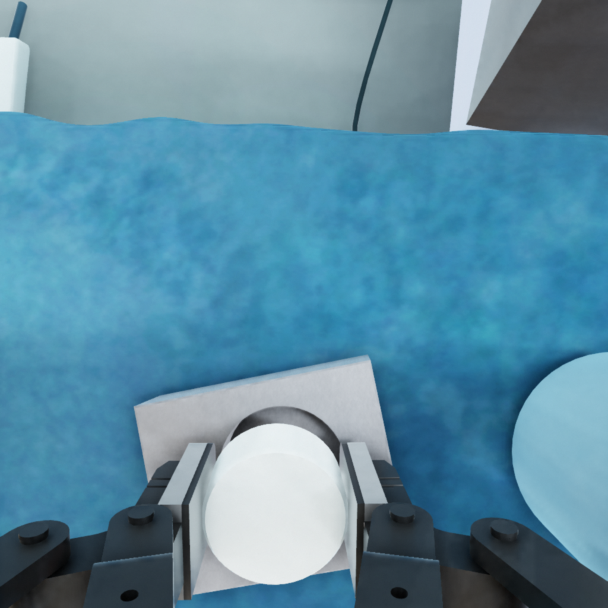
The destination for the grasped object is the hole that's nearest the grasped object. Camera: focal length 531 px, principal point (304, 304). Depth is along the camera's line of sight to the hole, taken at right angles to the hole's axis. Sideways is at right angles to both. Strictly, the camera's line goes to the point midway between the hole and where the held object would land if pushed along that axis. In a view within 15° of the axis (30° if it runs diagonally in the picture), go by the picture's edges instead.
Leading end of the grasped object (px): (276, 486)
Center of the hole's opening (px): (282, 471)
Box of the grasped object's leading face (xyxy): [210, 423, 341, 547]
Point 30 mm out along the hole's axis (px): (267, 506)
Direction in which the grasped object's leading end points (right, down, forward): [-0.04, -0.13, 0.99]
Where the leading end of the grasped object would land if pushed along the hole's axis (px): (282, 472)
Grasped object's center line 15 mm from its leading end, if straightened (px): (268, 505)
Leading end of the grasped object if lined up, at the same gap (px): (276, 484)
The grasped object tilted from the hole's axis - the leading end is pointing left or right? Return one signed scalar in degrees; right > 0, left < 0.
-10
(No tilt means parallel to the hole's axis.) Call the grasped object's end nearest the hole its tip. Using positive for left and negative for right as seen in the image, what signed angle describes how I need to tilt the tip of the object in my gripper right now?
-10°
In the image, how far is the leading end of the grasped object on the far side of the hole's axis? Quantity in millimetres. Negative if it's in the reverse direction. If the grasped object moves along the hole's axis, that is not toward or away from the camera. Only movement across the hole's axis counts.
0.5
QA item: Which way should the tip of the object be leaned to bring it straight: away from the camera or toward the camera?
The tip should be leaned 6° away from the camera.
